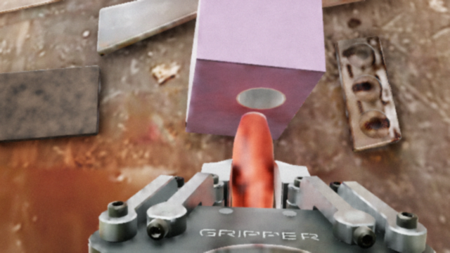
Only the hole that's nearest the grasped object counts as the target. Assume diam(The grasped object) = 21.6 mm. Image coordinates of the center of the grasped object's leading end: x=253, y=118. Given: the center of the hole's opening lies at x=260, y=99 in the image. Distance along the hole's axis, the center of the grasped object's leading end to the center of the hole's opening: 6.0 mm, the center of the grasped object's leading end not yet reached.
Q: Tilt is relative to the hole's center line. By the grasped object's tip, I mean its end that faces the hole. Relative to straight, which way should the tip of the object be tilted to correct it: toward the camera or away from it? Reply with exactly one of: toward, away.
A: toward
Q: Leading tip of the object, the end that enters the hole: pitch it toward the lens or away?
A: Toward the lens
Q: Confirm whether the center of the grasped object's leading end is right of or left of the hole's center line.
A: left
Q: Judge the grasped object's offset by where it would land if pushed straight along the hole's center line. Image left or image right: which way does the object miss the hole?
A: Image left
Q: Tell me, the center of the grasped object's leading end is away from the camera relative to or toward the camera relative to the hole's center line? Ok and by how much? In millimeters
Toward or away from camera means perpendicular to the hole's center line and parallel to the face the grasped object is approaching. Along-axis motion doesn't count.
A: away, 13 mm
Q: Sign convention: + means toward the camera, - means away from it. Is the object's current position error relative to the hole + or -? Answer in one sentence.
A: The error is -.
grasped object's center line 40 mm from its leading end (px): x=252, y=185
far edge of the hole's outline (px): x=260, y=108
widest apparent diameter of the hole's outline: 46 px
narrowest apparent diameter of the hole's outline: 20 px
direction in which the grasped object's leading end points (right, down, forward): [0.05, -0.85, 0.52]
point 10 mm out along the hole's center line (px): x=260, y=116
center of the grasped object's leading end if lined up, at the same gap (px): x=260, y=109
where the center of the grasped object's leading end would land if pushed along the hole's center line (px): x=253, y=109
